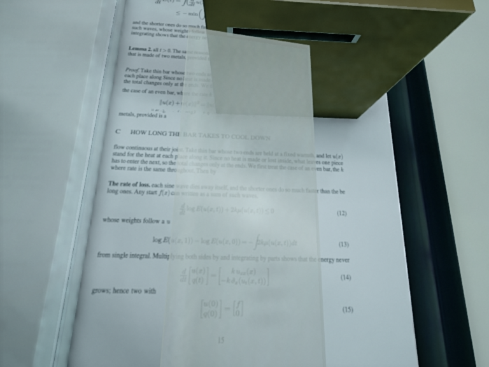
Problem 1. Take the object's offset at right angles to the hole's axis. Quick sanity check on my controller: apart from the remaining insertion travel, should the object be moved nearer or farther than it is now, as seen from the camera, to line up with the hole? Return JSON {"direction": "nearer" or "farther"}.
{"direction": "farther"}
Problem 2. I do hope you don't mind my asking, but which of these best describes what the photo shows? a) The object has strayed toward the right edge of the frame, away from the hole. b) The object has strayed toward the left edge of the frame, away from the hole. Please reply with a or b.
b
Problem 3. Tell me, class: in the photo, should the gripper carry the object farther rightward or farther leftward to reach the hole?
It should carry it farther rightward.
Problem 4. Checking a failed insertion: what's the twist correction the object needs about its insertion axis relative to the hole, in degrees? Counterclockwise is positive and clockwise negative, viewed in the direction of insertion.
6°
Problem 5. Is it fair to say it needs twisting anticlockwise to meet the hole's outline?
Yes
